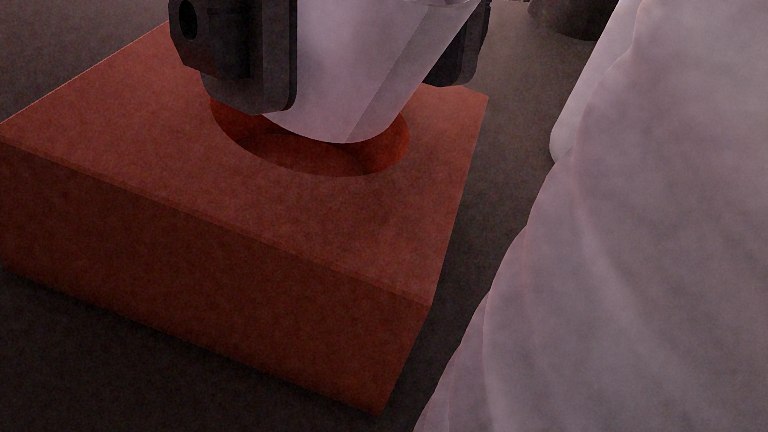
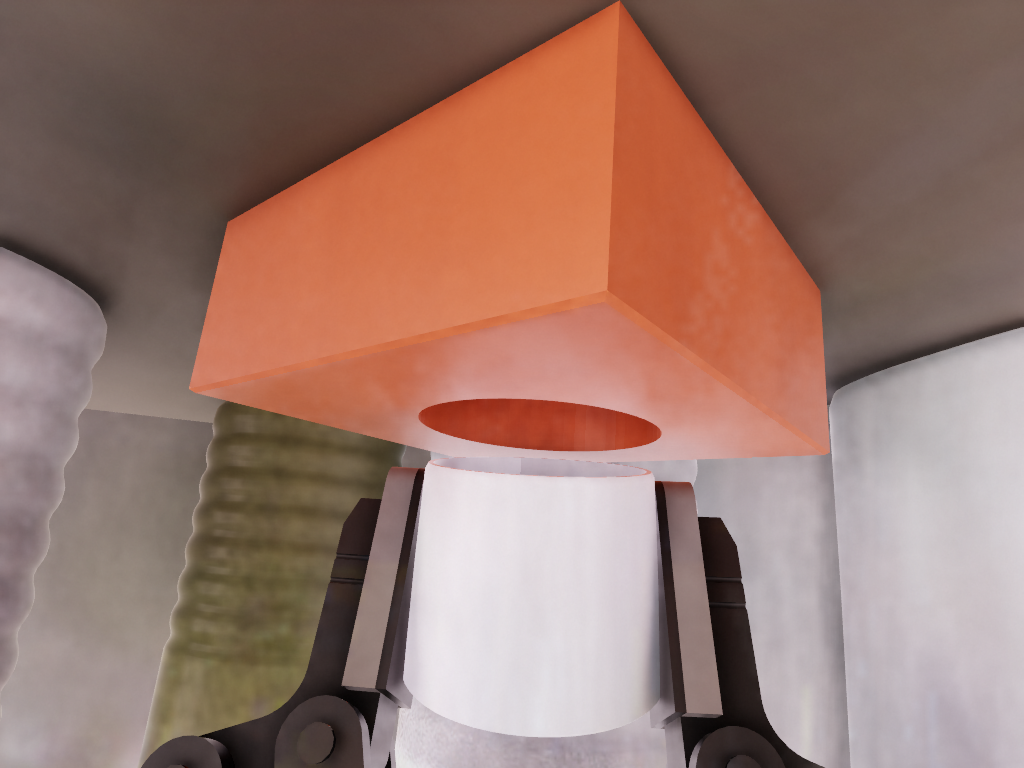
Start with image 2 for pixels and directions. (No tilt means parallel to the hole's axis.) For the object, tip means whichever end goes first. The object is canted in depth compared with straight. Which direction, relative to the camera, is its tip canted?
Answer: Toward the camera
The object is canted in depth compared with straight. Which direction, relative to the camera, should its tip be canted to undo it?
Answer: Away from the camera
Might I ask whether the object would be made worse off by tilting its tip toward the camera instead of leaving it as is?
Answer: Yes
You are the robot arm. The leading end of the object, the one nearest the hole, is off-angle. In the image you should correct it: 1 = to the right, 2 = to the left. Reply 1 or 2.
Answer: 1
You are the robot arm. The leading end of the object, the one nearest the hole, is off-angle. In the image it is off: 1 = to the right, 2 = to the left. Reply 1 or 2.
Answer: 2
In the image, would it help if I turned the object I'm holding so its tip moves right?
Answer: Yes
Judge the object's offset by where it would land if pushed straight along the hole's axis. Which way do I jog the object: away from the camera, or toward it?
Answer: away
